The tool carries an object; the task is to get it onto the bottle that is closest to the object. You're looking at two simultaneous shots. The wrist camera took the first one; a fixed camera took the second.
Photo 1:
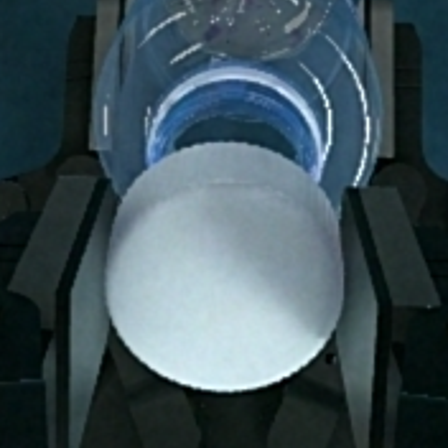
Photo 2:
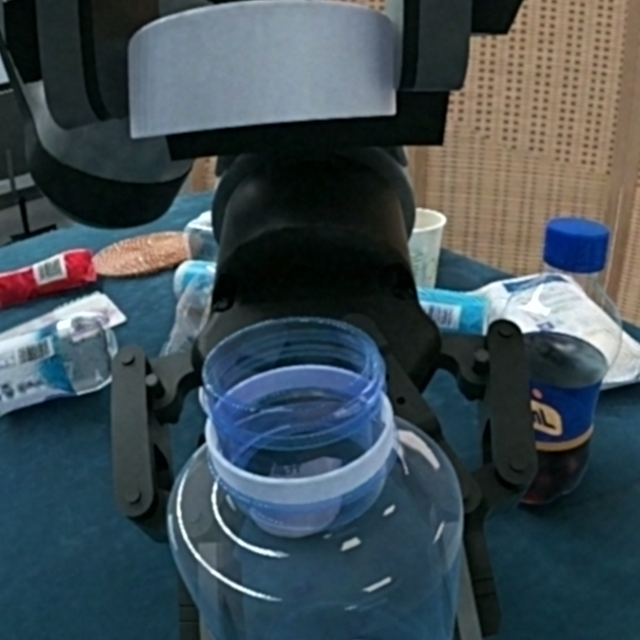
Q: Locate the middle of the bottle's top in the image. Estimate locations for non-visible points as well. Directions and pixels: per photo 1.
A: x=232, y=182

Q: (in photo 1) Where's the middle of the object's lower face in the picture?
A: x=226, y=245

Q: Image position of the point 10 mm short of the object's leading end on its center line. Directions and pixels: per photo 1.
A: x=224, y=284

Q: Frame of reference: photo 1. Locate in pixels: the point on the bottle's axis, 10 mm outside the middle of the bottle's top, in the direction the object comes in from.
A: x=229, y=205

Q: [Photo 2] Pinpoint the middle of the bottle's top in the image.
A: x=289, y=357

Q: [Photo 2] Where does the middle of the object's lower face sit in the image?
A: x=263, y=121

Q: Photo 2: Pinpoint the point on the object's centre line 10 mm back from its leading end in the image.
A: x=261, y=39

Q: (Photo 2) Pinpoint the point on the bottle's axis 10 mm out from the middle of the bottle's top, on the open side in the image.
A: x=282, y=298

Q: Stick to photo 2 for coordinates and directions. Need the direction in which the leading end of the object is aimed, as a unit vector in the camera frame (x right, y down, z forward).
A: [-0.01, 0.91, 0.41]

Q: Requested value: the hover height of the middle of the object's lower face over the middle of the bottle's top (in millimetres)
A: 36

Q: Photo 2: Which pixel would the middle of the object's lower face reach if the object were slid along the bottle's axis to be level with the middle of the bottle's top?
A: x=286, y=375

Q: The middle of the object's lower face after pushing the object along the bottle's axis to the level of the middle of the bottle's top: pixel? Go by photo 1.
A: x=234, y=154

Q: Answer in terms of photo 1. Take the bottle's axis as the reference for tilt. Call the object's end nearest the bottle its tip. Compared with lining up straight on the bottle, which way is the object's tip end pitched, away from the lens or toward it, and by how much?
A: Toward the lens, 4.9°

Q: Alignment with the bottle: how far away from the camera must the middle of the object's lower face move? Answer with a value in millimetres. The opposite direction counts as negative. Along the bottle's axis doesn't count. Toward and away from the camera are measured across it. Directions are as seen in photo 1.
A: +5

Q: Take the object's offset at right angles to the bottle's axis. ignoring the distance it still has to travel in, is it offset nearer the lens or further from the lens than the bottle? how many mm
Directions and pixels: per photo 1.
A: nearer the lens, 5 mm

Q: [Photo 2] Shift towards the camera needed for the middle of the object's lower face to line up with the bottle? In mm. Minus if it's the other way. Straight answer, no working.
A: -5

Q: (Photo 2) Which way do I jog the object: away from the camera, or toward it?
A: away
